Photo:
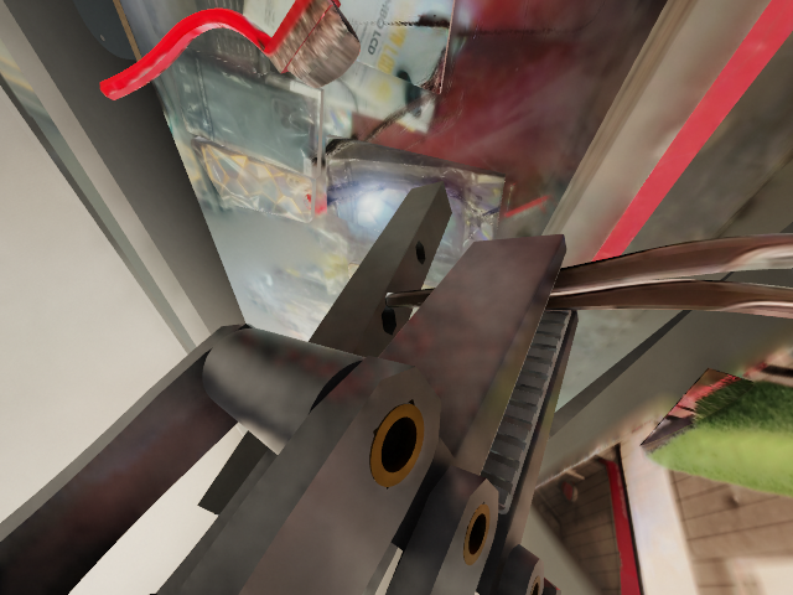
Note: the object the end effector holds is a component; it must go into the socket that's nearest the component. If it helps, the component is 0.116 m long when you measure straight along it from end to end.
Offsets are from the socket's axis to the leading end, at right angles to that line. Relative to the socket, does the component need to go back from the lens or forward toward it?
Back from the lens, 2.4 mm.
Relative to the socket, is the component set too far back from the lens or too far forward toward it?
Too far forward toward the lens, 2.4 mm.
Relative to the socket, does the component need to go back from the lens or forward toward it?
Back from the lens, 2.4 mm.
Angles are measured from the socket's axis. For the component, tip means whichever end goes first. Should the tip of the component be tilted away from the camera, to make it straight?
No
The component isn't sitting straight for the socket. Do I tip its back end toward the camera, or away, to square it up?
Away
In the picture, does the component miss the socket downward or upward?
It misses upward in the picture.
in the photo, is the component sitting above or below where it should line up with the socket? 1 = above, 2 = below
1
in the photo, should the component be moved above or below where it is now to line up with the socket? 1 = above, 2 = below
2
